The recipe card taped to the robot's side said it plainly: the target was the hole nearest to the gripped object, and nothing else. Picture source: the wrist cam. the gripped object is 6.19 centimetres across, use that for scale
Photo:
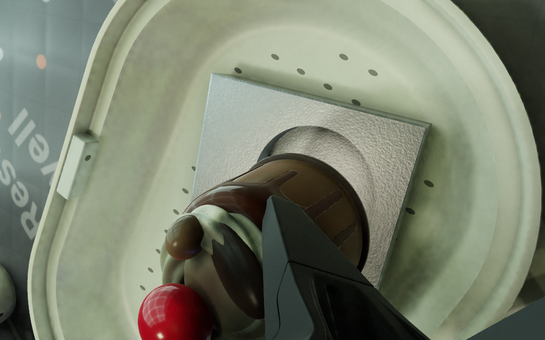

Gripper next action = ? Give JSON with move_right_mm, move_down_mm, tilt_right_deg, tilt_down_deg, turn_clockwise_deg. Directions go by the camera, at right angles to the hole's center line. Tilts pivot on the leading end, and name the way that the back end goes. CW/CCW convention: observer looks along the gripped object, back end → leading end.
{"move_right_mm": -7.2, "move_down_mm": -7.1, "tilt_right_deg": 6, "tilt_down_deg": -3, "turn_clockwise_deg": 0}
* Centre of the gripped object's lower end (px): [298, 226]
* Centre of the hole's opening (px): [310, 190]
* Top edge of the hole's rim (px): [311, 125]
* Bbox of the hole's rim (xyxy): [252, 125, 375, 252]
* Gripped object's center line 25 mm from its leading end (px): [266, 248]
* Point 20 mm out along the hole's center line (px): [295, 199]
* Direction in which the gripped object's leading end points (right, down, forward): [0.51, -0.21, 0.83]
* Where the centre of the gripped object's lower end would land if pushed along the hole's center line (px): [324, 206]
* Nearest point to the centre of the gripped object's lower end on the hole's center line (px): [282, 207]
